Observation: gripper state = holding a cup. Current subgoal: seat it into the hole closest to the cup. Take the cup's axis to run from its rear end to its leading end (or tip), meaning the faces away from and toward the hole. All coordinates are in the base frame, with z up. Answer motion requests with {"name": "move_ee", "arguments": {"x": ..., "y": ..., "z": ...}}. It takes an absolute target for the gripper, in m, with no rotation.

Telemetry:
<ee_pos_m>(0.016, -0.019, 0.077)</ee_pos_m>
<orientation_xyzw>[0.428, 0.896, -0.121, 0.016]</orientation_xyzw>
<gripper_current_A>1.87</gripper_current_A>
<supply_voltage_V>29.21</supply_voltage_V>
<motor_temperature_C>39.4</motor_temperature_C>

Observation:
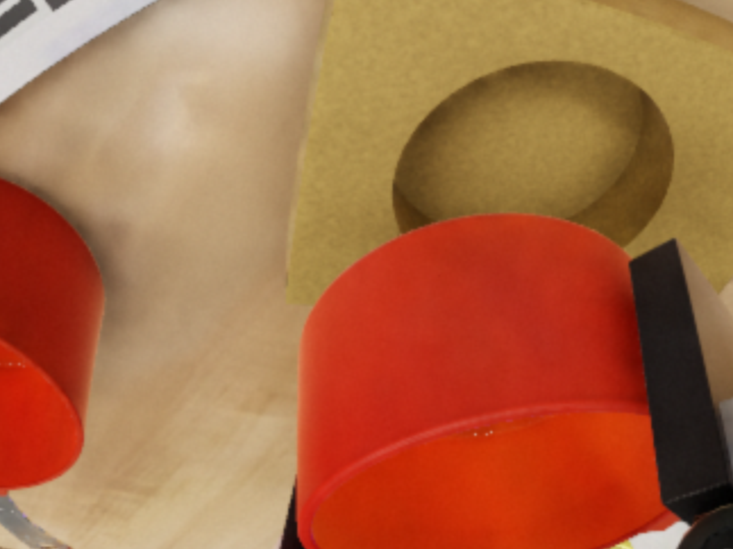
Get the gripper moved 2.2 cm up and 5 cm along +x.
{"name": "move_ee", "arguments": {"x": 0.066, "y": -0.019, "z": 0.099}}

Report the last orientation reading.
[0.428, 0.896, -0.121, 0.016]

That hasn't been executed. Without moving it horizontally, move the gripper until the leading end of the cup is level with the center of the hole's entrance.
{"name": "move_ee", "arguments": {"x": 0.016, "y": -0.019, "z": 0.038}}
